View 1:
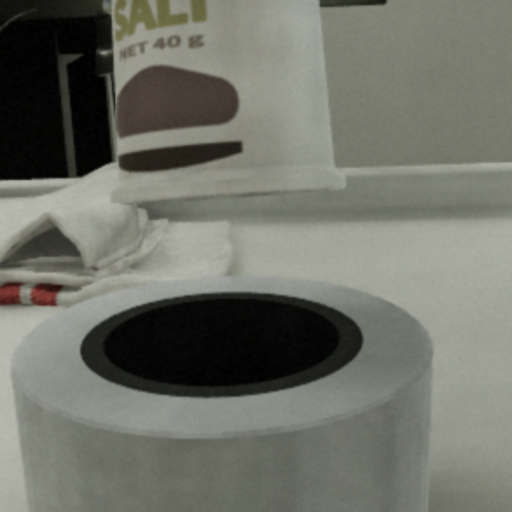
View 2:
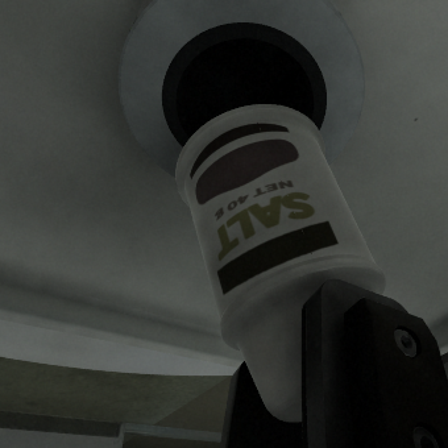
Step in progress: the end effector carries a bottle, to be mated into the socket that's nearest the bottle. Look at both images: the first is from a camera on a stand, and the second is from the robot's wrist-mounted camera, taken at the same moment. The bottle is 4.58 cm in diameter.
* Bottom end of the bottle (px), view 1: (228, 196)
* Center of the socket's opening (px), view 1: (221, 336)
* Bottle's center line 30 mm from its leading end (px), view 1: (217, 40)
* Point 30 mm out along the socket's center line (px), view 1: (215, 191)
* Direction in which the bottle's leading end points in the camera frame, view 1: [0.07, 0.99, 0.08]
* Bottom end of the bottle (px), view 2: (252, 168)
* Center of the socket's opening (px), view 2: (246, 109)
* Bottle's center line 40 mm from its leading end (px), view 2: (293, 279)
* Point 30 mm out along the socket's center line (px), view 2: (250, 163)
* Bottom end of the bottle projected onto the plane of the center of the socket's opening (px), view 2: (248, 118)
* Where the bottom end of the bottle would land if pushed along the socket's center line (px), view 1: (233, 332)

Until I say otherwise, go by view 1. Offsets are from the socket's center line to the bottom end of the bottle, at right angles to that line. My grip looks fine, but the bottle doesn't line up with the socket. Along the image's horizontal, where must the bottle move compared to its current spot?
To the left of it.

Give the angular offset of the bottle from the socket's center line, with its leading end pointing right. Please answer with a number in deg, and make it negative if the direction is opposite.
+2

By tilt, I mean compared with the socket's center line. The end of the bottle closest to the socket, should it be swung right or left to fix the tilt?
It should be swung left.

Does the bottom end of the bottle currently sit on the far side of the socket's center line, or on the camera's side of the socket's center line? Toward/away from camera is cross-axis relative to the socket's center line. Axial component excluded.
Far side

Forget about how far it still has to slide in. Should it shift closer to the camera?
Yes

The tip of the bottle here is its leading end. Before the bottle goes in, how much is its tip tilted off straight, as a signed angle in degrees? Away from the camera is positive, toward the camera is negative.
-13°
